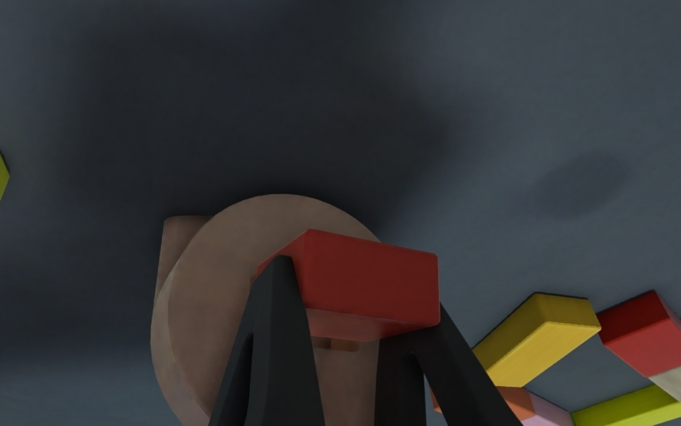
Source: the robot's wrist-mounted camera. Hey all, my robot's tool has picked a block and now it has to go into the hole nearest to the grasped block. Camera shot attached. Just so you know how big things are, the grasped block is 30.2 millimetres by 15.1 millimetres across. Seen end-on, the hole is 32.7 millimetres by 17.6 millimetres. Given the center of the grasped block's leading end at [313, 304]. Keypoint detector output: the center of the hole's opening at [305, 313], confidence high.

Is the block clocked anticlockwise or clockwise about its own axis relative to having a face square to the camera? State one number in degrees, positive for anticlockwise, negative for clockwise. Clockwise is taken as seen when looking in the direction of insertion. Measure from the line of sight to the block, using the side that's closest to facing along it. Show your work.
Across its leading end, its midline runs from [311, 336] to [315, 273]
Square to the camera, that would run from [325, 334] to [301, 275]
So it's rolled about 28° clockwise
Answer: -28

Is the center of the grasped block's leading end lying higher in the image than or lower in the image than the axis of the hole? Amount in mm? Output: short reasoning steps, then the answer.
Leading end at [313, 304], hole at [305, 313]
Gap along the axis ≈ 17.8 mm
Pushed straight in, it lands at [285, 323]
Its miss has a component of 12.5 px toward the bottom of the picture
Scale that way ≈ 3.66 px/mm
Offset = 12.5 / 3.66 = 3.4 mm
Answer: 3.4 mm lower

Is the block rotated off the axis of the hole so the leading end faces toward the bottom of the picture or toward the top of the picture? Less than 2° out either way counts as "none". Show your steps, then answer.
Leading end at [313, 304]
30 mm back along its center line: [377, 277]
If it were straight, that would be at [376, 261]
The difference has a component of 15.0 px toward the bottom of the picture
At about 4.84 px/mm, that's 15.0 / 4.84 = 3.1 mm
Its rear end leans asin(3.1 / 30) = 6° that way, so its leading end points toward the top of the picture
Answer: up

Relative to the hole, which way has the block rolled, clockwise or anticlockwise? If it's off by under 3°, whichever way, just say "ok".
ok
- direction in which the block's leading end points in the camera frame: [-0.45, 0.31, 0.84]
